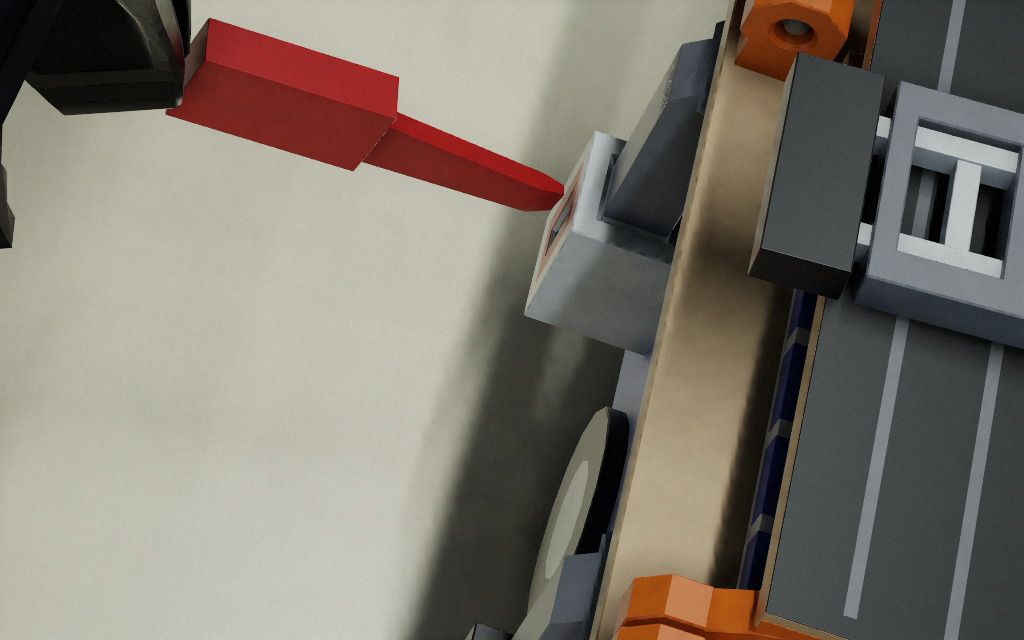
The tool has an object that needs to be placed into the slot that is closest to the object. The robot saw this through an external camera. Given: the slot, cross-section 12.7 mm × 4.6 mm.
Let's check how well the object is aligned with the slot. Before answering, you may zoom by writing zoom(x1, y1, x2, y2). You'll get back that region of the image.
zoom(430, 70, 650, 290)
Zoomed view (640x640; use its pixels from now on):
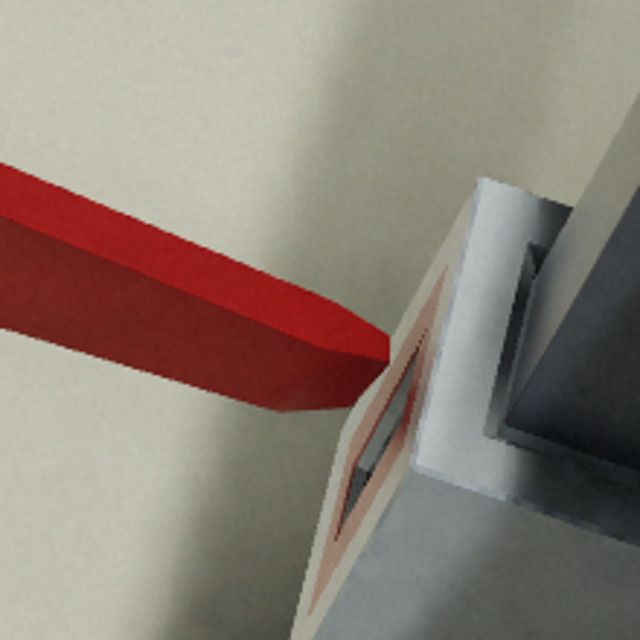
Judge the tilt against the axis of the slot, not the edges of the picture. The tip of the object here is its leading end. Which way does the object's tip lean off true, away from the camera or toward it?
Away
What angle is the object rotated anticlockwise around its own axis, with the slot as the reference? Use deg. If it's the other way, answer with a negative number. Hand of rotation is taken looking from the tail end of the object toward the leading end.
3
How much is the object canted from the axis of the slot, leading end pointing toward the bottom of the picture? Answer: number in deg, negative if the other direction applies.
-2
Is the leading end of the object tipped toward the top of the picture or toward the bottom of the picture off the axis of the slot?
up
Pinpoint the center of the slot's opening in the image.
(379, 442)
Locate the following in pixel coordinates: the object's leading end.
(370, 374)
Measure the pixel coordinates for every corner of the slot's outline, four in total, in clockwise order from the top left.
(417, 352), (400, 418), (341, 530), (358, 464)
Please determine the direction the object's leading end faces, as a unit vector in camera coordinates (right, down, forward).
[0.90, 0.26, 0.35]
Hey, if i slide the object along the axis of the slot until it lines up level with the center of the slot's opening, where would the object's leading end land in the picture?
(402, 384)
